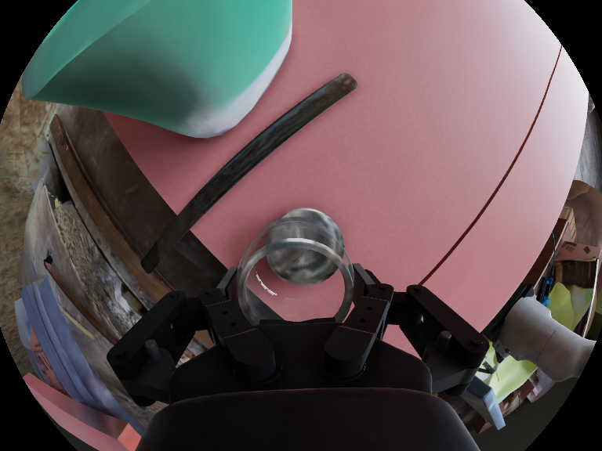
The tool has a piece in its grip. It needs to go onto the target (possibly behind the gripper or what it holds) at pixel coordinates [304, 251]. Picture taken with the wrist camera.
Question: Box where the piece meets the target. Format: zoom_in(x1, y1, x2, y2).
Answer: zoom_in(240, 210, 370, 340)
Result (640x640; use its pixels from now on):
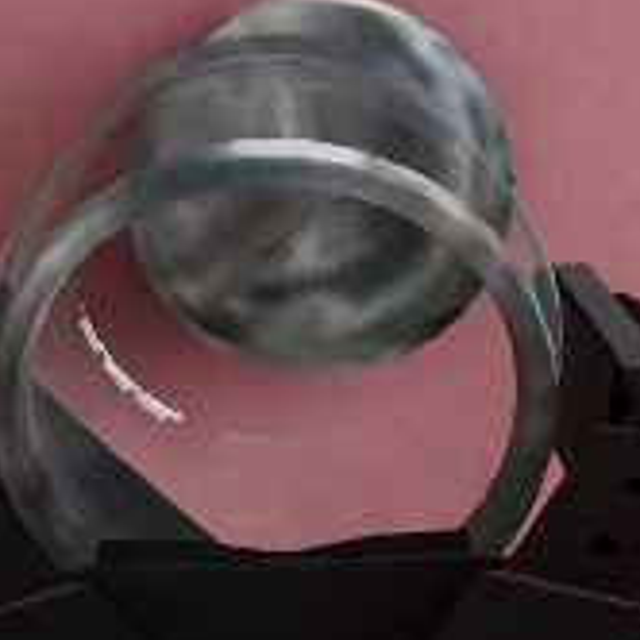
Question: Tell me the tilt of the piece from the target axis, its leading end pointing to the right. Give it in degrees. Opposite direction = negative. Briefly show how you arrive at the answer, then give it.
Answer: Leading end at (273, 257)
50 mm back along its center line: (273, 387)
If it were straight, that would be at (267, 391)
The difference has a component of 6.3 px to the right
At about 8.11 px/mm, that's 6.3 / 8.11 = 0.8 mm
Its rear end leans asin(0.8 / 50) = 1° that way, so its leading end points to the left
Final answer: -1
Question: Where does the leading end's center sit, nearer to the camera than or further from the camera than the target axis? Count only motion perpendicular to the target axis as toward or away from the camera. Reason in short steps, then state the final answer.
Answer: Leading end at (273, 257), target at (320, 205)
Gap along the axis ≈ 7.8 mm
Pushed straight on, it lands at (274, 242)
Its miss has a component of 37.0 px further from the camera
Scale that way ≈ 5.48 px/mm
Offset = 37.0 / 5.48 = 6.8 mm
Final answer: Further
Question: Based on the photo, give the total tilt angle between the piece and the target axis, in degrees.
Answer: 1°
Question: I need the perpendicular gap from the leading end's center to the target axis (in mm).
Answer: 10.5 mm
